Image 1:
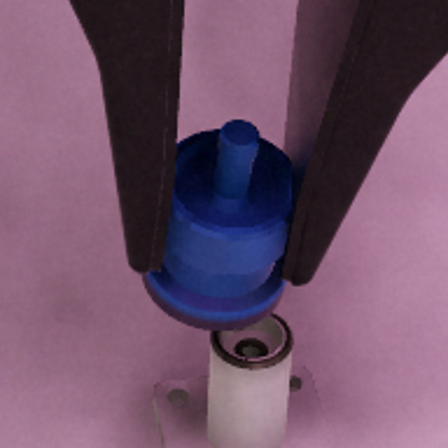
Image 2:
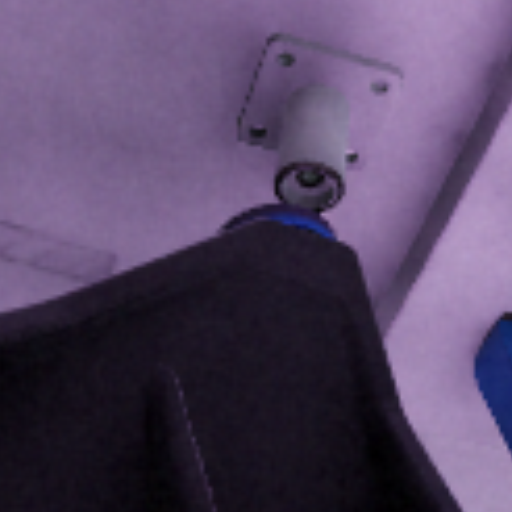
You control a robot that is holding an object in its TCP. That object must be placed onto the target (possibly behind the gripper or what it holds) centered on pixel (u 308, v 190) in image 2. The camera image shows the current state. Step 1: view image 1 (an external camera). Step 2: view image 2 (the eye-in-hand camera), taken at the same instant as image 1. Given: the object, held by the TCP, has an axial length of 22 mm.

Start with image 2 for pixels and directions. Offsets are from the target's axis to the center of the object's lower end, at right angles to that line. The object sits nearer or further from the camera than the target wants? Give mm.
Further, 3.1 mm.
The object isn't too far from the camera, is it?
Yes, it is.
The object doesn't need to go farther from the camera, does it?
No, it doesn't.
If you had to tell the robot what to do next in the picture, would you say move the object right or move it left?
I'd say move it right.
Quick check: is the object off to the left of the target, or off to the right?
It's off to the left.
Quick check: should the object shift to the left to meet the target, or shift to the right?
It should shift to the right.
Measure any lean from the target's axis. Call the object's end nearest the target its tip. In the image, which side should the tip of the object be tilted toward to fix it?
Right
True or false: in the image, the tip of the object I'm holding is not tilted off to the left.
False
